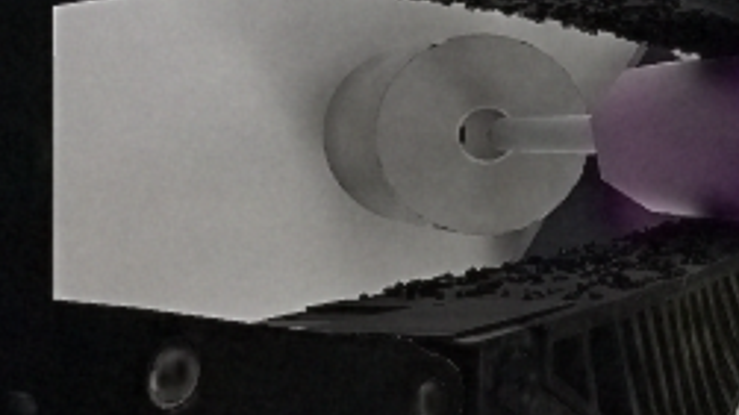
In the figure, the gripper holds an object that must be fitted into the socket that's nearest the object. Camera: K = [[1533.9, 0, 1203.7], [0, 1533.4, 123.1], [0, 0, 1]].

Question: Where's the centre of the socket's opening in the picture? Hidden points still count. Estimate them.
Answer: (487, 134)
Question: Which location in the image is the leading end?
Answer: (502, 134)
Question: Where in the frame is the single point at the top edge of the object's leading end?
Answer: (502, 118)
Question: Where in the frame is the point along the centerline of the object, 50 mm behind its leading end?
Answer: (590, 134)
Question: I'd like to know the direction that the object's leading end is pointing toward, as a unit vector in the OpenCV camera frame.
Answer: [-0.63, 0.00, 0.78]
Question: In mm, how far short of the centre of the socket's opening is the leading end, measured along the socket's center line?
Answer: Unclear from nearly end-on: about 0 to 31 mm. A look from the side would settle it.
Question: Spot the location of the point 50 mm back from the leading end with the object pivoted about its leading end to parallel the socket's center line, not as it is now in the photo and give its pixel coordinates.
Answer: (593, 134)
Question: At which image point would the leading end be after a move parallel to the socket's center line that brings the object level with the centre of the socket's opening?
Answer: (496, 134)
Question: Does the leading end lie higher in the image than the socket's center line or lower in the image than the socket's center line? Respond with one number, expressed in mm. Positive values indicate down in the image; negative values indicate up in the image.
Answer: 0
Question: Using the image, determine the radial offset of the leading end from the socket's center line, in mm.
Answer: 2 mm
